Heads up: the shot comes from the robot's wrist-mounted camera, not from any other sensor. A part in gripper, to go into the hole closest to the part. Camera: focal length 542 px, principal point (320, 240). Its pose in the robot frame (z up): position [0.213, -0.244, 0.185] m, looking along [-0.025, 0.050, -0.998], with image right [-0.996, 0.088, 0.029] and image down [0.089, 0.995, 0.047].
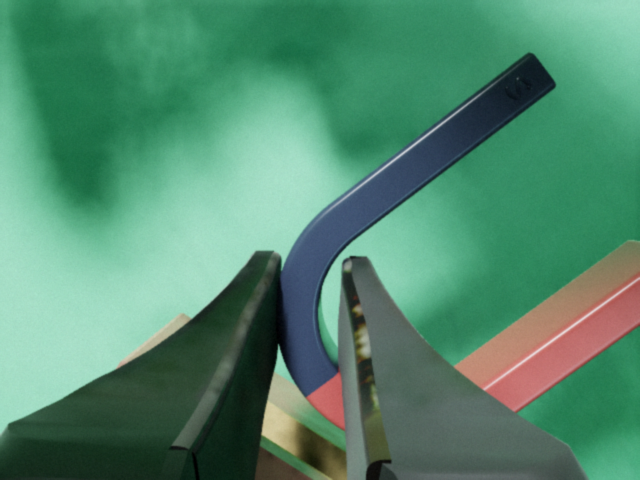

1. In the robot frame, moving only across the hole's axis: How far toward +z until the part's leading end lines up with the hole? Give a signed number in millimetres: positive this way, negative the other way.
-19.8
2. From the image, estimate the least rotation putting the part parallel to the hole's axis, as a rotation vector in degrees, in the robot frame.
[3, -2, 19]
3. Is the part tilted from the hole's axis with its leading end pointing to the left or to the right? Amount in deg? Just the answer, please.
19° left
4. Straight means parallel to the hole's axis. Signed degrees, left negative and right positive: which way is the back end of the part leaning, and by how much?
+19°
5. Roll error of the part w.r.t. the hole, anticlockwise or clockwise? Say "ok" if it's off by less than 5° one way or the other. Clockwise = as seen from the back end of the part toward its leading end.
ok
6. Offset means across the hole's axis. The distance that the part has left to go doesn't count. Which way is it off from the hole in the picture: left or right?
Left
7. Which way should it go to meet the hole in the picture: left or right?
Right
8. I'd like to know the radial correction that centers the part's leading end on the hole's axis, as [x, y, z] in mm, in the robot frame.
[-8.1, 6.5, -19.8]
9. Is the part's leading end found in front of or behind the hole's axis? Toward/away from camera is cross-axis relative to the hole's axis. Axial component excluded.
in front
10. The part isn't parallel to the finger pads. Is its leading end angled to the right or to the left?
left
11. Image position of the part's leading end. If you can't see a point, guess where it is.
(306, 381)
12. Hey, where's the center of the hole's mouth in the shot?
(298, 438)
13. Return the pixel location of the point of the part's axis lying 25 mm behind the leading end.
(393, 316)
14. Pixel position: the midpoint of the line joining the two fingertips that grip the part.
(309, 289)
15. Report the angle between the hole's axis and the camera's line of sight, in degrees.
71
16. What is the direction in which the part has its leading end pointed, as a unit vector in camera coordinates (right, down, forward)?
[-0.79, 0.60, 0.07]
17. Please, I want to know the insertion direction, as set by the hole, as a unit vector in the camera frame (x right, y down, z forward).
[-0.55, 0.83, 0.02]
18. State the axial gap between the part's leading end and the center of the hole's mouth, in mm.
19.1
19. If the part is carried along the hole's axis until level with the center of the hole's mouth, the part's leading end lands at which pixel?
(260, 450)
